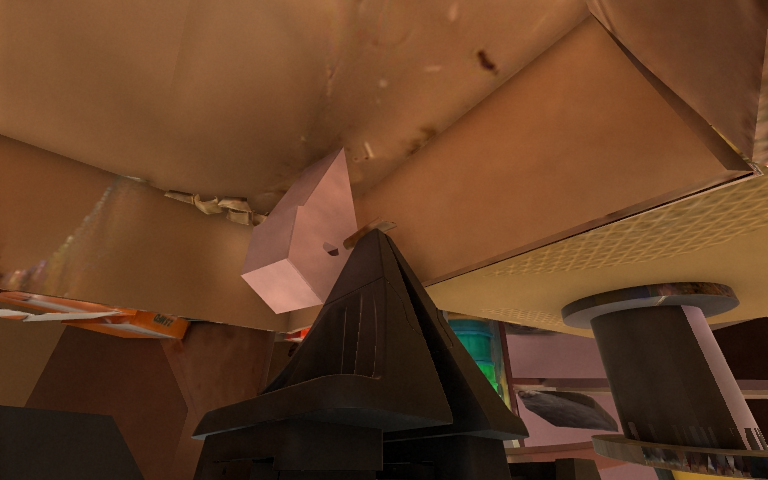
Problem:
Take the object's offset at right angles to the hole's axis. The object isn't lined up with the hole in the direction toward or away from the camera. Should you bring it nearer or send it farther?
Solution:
Nearer

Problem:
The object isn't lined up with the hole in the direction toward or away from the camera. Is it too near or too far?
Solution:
Too far

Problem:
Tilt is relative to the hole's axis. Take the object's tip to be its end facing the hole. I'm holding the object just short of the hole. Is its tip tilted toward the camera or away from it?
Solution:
Toward the camera.

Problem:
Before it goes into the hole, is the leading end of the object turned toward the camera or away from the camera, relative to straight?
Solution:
toward

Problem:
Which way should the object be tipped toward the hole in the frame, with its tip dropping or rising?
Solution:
rising

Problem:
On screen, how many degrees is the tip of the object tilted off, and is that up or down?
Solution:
7°, down

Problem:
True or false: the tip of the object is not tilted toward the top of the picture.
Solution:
True
